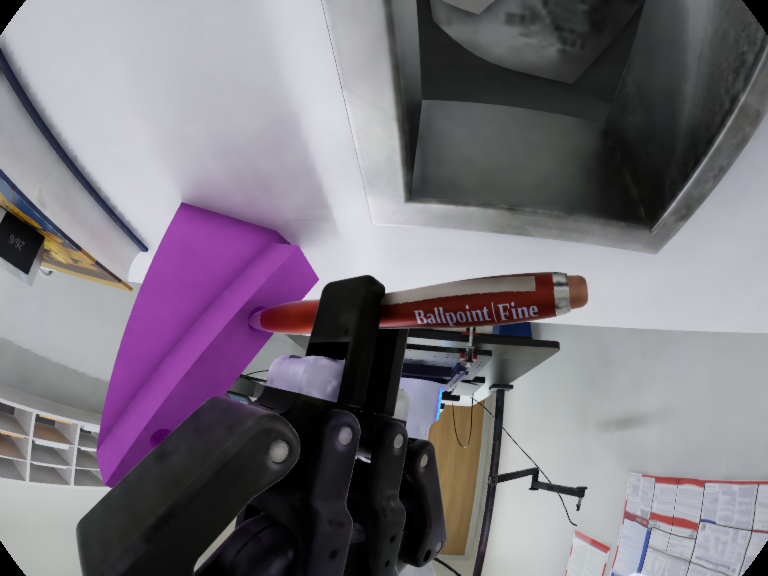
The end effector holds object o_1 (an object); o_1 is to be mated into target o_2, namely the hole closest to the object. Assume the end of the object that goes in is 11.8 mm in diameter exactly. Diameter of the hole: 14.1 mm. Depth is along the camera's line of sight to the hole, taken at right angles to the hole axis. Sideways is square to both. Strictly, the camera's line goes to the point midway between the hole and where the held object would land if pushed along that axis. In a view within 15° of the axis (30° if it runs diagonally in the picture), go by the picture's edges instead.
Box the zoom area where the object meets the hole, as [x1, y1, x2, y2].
[210, 270, 320, 380]
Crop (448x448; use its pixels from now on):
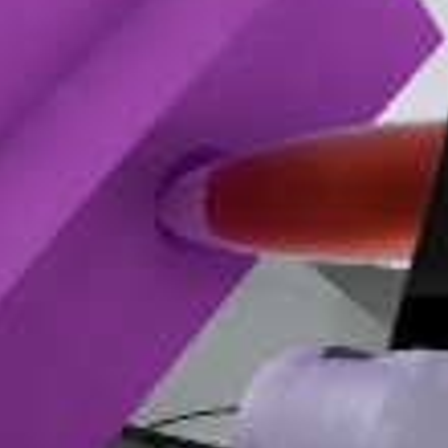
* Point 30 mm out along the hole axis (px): [353, 269]
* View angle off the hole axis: 34°
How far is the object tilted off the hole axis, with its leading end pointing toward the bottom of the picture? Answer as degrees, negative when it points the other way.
14
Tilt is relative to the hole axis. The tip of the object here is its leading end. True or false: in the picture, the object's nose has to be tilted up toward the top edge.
True
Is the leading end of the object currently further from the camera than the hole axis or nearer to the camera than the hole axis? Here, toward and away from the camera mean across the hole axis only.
Nearer
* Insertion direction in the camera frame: [-0.80, -0.15, 0.59]
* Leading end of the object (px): [167, 208]
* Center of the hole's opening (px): [203, 203]
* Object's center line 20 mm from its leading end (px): [265, 202]
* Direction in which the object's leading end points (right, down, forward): [-0.82, 0.11, 0.56]
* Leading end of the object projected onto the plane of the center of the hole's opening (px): [160, 204]
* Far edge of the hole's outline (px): [246, 223]
